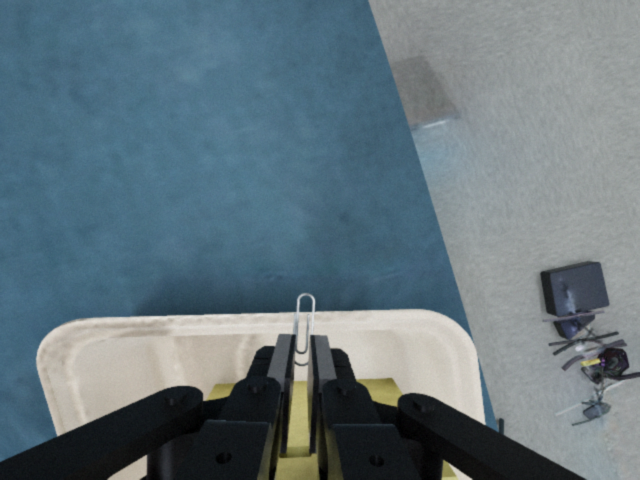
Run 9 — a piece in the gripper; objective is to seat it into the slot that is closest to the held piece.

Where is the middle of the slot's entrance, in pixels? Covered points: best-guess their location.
(295, 452)
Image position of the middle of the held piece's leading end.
(301, 366)
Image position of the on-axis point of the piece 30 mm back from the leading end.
(305, 293)
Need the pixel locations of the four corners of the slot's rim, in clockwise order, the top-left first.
(278, 447), (311, 445), (312, 456), (277, 458)
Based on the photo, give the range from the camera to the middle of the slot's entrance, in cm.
15.3 cm
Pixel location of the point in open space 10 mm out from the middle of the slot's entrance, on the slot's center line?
(295, 427)
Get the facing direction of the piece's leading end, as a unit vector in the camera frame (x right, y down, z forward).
[-0.06, 0.99, 0.13]
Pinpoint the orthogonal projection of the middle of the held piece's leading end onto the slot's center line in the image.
(294, 365)
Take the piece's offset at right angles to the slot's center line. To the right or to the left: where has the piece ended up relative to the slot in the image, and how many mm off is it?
To the right, 3 mm
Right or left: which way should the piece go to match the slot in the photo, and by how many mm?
Left, 3 mm
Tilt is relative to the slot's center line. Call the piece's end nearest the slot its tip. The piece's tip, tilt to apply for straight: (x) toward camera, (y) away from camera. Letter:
x
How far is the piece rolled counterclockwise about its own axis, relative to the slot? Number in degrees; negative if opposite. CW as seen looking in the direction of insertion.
-6
